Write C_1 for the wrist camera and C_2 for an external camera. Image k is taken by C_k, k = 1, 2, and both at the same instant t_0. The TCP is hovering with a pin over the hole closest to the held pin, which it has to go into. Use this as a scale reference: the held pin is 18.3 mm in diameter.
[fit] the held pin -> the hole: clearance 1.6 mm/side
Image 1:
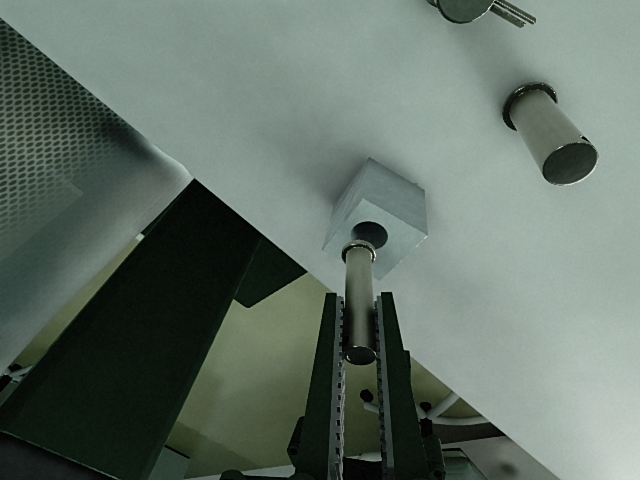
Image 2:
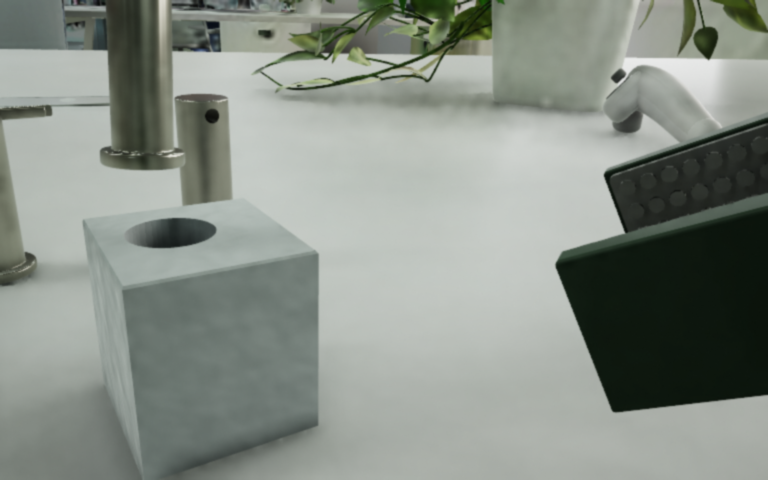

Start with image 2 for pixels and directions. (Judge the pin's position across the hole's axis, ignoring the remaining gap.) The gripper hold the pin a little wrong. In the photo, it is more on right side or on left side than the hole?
Left side

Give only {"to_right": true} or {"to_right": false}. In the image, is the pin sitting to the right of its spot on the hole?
{"to_right": false}

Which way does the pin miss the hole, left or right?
left

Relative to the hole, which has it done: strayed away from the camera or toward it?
toward

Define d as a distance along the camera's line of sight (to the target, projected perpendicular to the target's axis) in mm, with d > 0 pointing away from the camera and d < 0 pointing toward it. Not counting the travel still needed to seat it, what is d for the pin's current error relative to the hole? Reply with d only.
-1.4

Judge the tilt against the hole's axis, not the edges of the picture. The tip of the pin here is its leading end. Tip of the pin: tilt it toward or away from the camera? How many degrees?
Away, 5°

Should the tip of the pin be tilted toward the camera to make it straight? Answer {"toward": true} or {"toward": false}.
{"toward": false}

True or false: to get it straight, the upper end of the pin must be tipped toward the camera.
True

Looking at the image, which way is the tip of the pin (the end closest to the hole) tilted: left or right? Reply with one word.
left

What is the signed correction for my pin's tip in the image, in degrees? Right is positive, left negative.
4°

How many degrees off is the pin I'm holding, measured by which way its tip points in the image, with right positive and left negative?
-4°
